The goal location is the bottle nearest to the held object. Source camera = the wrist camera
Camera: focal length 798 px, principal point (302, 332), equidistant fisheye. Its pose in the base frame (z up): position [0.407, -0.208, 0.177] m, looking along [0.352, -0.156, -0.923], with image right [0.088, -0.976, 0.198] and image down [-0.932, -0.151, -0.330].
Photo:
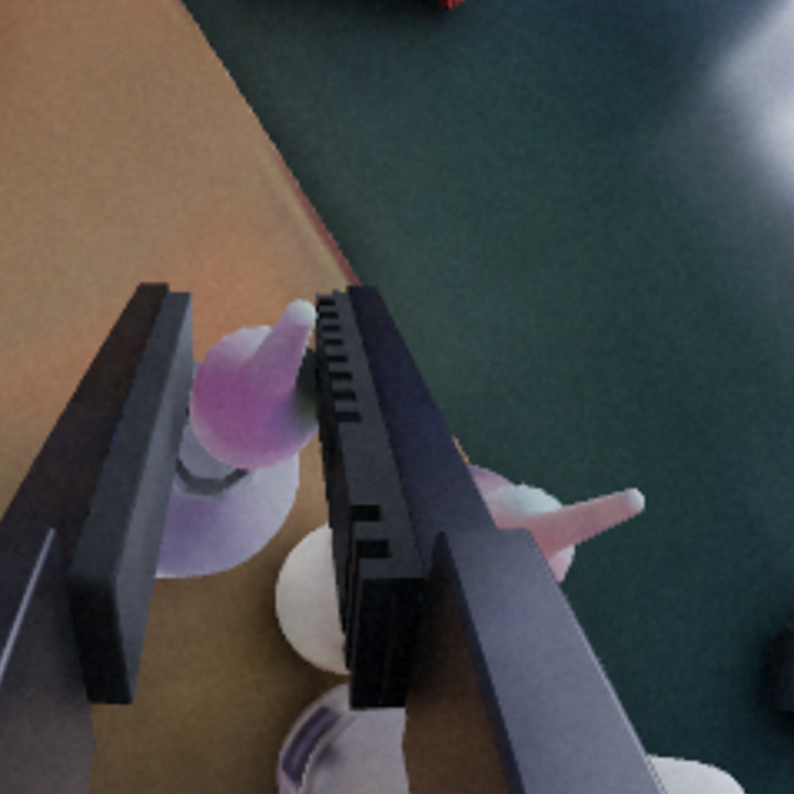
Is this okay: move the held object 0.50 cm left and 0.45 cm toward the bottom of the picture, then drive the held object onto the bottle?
Yes. It's already straight, so go ahead.

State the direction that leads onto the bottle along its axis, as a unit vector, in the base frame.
[0.00, 0.00, -1.00]

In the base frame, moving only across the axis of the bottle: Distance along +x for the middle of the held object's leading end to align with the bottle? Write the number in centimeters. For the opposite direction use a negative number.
-0.49

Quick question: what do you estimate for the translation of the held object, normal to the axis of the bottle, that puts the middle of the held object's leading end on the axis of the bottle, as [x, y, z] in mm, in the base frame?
[-4.9, 4.6, 0.0]

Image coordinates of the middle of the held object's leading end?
(251, 409)

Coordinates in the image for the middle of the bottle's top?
(210, 443)

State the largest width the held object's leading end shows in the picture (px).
126

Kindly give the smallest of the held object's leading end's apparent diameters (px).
121

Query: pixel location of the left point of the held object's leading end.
(187, 406)

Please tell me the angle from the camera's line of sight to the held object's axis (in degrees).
16.2

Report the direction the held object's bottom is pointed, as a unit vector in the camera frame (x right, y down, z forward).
[-0.18, 0.34, 0.92]

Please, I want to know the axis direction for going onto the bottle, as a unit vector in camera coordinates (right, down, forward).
[-0.20, 0.33, 0.92]

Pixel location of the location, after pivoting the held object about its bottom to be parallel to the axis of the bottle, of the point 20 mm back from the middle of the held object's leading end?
(276, 364)

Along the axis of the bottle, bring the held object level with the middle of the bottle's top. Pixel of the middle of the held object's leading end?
(249, 412)
